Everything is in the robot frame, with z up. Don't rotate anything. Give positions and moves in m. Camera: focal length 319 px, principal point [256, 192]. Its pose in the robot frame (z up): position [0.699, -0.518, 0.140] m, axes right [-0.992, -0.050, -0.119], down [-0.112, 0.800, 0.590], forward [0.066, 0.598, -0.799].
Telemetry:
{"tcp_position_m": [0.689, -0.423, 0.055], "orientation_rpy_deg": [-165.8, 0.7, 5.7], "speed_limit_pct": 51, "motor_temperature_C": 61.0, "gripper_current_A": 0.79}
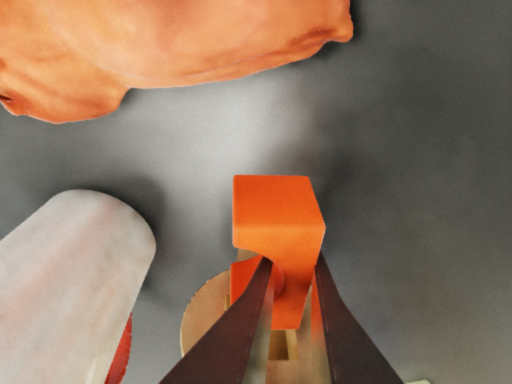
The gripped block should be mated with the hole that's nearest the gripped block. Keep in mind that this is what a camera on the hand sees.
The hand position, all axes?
[0.689, -0.423, 0.055]
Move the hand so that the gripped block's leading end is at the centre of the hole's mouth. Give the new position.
[0.689, -0.421, 0.066]
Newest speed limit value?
51%
